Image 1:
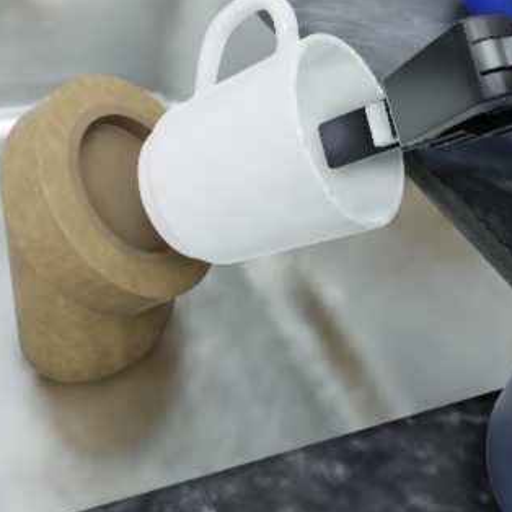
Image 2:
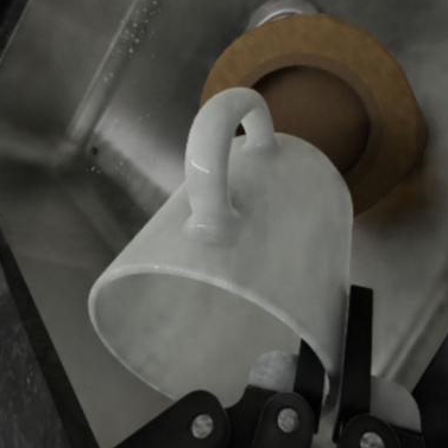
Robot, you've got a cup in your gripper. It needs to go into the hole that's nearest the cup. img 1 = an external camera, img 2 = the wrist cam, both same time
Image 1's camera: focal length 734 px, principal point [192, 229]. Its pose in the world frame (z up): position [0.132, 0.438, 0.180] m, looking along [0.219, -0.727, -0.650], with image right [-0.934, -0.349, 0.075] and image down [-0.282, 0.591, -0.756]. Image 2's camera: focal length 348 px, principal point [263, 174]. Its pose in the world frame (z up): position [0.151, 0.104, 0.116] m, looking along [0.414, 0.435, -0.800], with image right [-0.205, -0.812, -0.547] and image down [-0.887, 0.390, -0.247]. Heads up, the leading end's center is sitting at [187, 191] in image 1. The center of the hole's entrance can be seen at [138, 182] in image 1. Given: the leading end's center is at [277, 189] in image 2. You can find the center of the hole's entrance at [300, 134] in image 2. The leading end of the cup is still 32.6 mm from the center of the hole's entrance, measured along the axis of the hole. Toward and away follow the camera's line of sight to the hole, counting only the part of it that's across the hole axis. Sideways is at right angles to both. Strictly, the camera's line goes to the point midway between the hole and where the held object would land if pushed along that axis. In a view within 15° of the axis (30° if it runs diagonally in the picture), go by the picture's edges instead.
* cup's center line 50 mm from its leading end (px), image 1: [272, 159]
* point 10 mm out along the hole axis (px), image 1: [151, 174]
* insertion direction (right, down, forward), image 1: [-0.71, 0.34, 0.62]
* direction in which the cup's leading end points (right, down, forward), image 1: [-0.72, 0.24, 0.65]
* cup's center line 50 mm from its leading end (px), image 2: [246, 262]
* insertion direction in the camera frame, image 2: [0.25, -0.45, 0.86]
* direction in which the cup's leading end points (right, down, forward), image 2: [0.27, -0.54, 0.80]
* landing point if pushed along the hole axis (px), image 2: [289, 162]
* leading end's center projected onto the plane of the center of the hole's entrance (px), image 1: [141, 215]
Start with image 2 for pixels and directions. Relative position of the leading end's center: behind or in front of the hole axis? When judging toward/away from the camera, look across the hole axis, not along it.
behind
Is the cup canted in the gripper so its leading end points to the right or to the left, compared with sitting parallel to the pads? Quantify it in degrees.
right, 1°
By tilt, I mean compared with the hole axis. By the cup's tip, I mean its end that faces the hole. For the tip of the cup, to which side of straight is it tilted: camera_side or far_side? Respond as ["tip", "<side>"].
["tip", "camera_side"]
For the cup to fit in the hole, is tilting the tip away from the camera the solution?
Yes
